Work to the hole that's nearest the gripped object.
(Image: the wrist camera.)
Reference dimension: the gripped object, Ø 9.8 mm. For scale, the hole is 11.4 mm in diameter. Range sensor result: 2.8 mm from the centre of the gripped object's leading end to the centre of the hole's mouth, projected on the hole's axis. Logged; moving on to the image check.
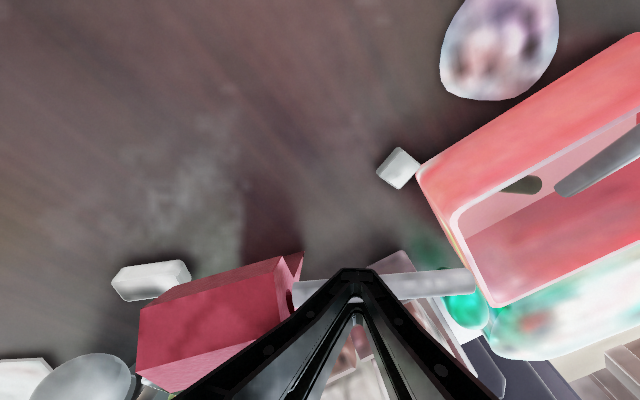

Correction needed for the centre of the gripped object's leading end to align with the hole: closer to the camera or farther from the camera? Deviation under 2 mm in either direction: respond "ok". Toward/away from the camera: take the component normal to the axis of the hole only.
Farther

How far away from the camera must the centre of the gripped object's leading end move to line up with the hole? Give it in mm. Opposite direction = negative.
+3.3

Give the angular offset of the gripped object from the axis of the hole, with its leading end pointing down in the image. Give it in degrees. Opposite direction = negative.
-10

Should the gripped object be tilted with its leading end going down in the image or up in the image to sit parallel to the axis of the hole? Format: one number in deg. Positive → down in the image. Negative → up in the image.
+10

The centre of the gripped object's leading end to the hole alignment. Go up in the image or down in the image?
Down

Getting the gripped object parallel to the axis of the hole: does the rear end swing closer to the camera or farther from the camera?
Closer

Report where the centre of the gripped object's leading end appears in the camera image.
(293, 294)

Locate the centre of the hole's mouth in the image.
(290, 302)

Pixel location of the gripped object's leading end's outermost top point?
(293, 281)

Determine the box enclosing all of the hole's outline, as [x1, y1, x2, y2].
[285, 288, 294, 317]

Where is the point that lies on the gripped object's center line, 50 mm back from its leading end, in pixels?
(417, 284)

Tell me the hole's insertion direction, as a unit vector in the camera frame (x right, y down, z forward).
[-0.96, 0.28, 0.04]

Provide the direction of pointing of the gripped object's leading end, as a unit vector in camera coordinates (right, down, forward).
[-1.00, 0.09, 0.03]

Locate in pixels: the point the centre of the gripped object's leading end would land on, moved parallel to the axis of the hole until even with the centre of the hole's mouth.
(287, 296)

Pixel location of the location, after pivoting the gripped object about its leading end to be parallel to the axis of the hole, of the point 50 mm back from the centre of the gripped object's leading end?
(413, 261)

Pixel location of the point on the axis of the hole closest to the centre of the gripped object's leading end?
(296, 300)

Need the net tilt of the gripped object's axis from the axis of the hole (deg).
11°
